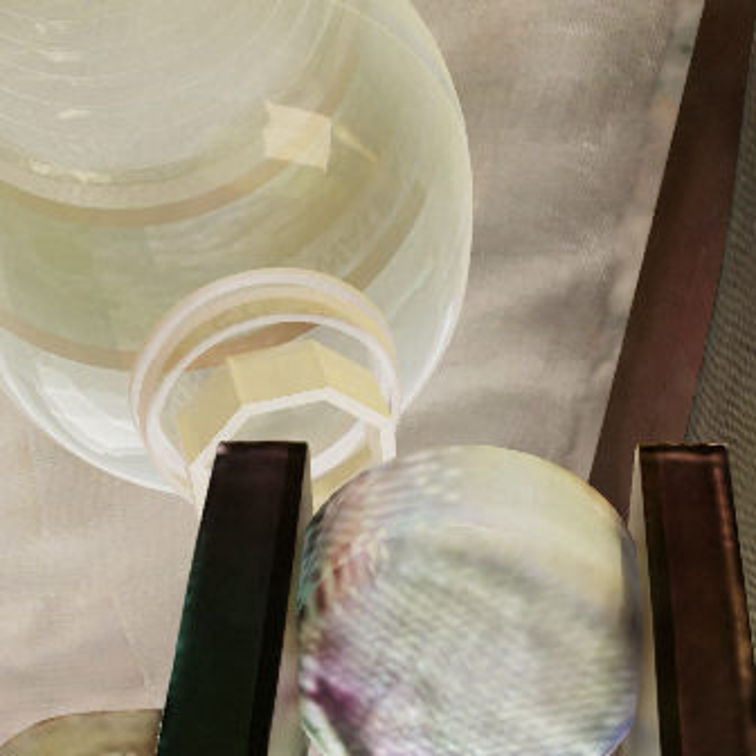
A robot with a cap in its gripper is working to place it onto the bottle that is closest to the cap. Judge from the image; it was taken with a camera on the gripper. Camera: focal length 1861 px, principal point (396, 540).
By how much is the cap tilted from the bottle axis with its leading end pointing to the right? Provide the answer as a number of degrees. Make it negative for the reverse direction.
14
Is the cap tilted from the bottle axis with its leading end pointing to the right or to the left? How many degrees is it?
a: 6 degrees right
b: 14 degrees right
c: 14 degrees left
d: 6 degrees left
b
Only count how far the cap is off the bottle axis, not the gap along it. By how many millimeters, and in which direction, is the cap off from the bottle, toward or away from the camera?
18 mm toward the camera
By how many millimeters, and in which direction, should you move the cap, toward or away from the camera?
18 mm away from the camera
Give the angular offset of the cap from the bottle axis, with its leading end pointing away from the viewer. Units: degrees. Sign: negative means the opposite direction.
13
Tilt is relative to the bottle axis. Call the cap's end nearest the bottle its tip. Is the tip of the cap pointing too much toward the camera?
No
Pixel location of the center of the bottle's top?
(296, 475)
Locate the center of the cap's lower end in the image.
(466, 594)
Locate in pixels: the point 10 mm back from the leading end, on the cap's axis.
(465, 676)
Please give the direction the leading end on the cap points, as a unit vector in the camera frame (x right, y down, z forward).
[0.04, -0.57, 0.82]
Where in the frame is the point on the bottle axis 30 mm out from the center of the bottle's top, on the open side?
(374, 698)
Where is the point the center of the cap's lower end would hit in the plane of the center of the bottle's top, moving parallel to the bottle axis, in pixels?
(342, 298)
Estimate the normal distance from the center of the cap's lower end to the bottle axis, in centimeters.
2.1 cm
